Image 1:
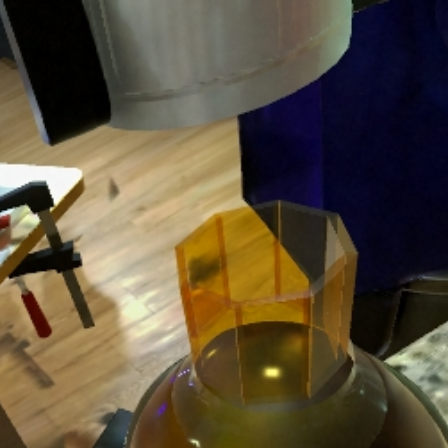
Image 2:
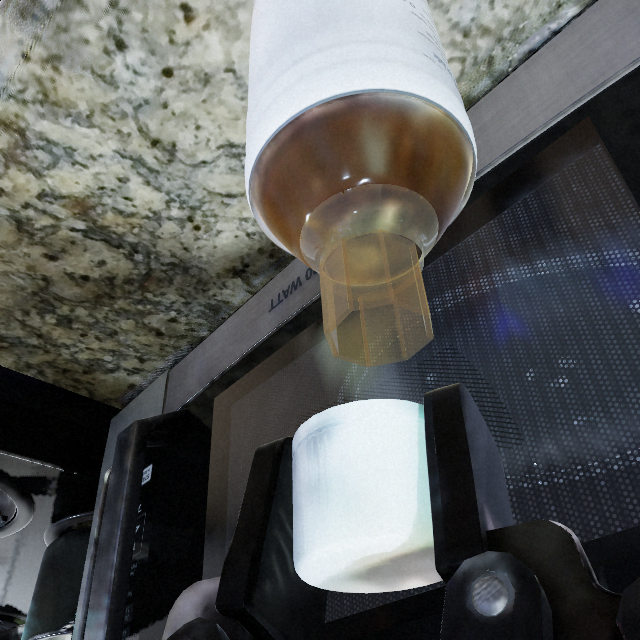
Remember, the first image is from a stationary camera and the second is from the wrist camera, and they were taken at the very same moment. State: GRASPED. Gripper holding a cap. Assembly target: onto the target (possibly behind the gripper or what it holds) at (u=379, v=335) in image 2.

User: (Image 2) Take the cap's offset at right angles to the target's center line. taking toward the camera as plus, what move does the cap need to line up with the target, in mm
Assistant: -2.9 mm
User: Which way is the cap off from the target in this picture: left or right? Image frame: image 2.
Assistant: left
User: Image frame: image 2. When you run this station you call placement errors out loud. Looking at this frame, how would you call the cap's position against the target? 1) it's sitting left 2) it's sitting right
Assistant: 1
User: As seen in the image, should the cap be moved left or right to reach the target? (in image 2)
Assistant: Right
